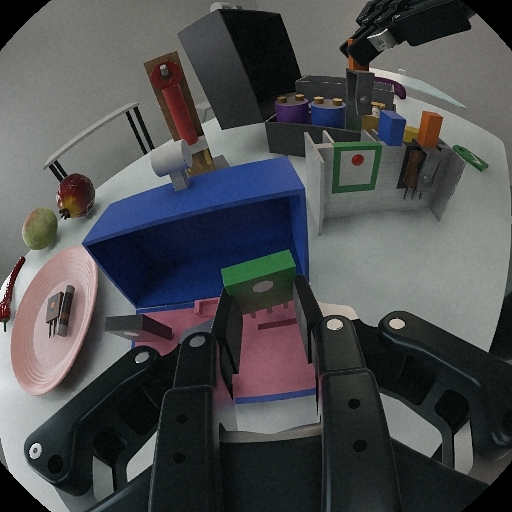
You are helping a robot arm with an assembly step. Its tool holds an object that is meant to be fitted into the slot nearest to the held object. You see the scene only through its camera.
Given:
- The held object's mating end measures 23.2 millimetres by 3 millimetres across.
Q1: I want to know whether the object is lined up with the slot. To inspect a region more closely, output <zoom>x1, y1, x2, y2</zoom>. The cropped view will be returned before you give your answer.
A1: <zoom>230, 210, 350, 330</zoom>
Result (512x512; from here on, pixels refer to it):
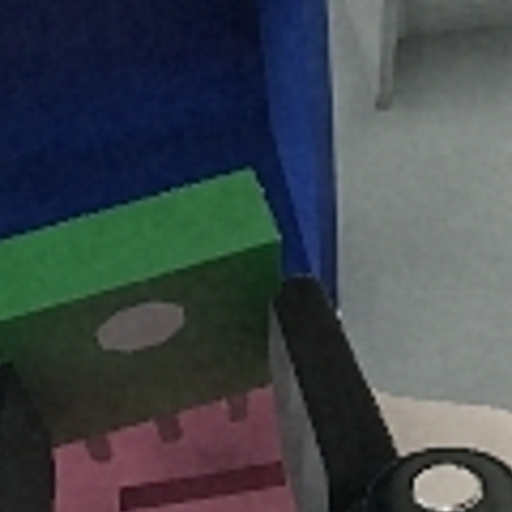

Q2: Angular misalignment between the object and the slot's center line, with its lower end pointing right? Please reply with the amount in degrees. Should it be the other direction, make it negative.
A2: -1

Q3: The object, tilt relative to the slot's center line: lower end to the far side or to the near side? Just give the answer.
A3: far side

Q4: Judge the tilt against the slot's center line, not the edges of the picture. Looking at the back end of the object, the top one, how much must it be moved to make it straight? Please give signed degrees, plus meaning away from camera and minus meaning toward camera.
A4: +2°

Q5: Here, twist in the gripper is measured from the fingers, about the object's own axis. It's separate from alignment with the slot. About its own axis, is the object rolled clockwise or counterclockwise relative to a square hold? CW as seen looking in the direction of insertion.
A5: counterclockwise

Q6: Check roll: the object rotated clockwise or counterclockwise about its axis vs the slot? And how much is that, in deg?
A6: 8° counterclockwise

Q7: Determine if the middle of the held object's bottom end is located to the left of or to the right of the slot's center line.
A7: left

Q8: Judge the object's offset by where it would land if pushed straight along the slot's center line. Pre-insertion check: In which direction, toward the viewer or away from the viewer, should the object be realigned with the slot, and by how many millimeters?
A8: Toward the viewer, 5.9 mm

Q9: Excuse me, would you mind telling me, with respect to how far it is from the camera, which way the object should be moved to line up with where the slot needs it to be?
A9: Nearer the camera

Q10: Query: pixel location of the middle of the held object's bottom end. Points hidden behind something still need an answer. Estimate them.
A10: (172, 440)

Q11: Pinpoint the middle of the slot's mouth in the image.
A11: (201, 487)

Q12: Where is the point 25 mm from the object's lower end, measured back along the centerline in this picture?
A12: (152, 369)

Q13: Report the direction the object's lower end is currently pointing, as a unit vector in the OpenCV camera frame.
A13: [0.15, 0.56, 0.81]

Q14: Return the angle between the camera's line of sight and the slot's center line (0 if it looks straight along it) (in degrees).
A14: 19

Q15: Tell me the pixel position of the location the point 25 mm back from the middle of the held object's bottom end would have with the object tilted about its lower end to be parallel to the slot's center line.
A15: (147, 365)

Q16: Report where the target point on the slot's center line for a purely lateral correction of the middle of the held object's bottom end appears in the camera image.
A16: (197, 472)

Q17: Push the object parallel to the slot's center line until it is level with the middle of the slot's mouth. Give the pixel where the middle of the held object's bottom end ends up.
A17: (177, 456)
